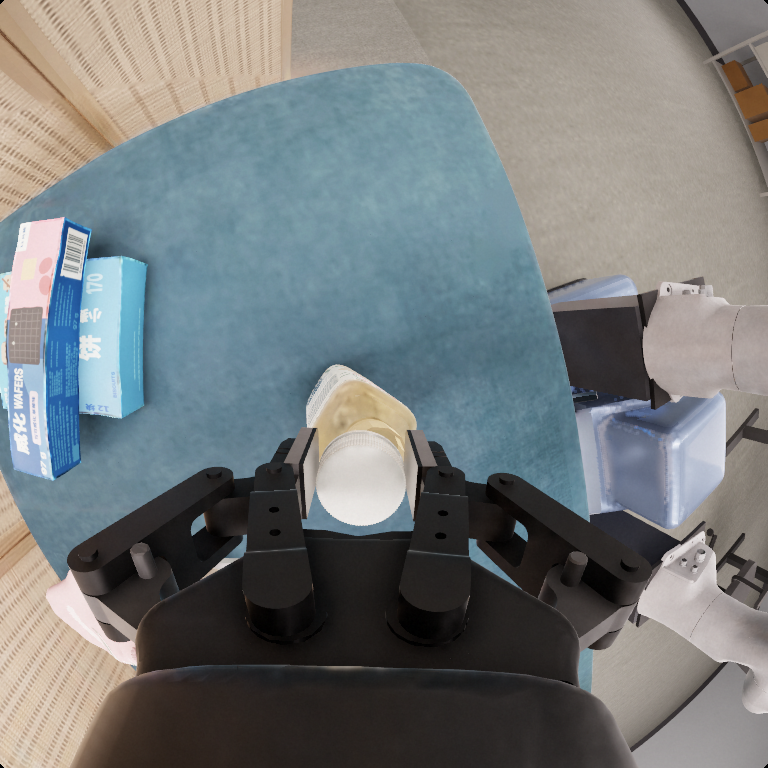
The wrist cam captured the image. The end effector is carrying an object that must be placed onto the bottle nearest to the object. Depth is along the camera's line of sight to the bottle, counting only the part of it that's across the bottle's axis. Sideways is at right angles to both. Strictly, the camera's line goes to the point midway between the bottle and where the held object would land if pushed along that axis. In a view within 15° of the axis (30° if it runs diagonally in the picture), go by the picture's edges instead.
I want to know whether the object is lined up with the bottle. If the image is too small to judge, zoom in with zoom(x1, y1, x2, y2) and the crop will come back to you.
zoom(260, 350, 440, 530)
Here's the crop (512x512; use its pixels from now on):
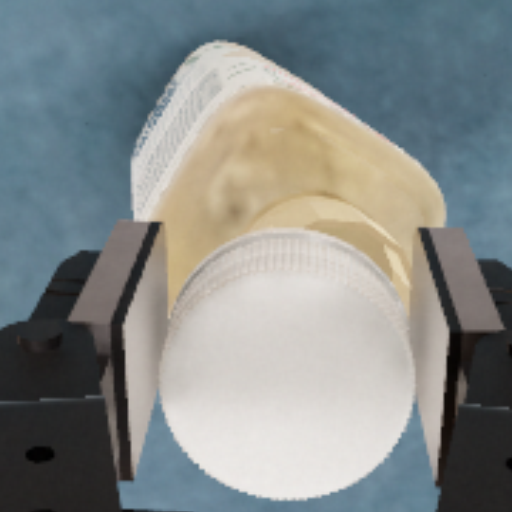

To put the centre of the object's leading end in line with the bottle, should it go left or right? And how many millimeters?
right, 9.7 mm

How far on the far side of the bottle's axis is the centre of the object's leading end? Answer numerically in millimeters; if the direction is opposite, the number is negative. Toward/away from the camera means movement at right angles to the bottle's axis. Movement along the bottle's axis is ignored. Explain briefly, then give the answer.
Leading end at (288, 344), bottle at (333, 305)
Gap along the axis ≈ 23.9 mm
Pushed straight on, it lands at (267, 298)
Its miss has a component of 36.8 px toward the camera
Scale that way ≈ 5.24 px/mm
Offset = 36.8 / 5.24 = 7.0 mm
=> -7.0

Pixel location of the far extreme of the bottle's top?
(371, 376)

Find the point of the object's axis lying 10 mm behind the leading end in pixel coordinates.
(287, 367)

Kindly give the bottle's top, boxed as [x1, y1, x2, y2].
[244, 219, 418, 387]

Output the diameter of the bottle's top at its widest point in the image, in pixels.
178 px

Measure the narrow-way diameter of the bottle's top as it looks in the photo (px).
164 px

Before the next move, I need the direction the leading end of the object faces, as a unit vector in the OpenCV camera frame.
[-0.05, -0.12, 0.99]
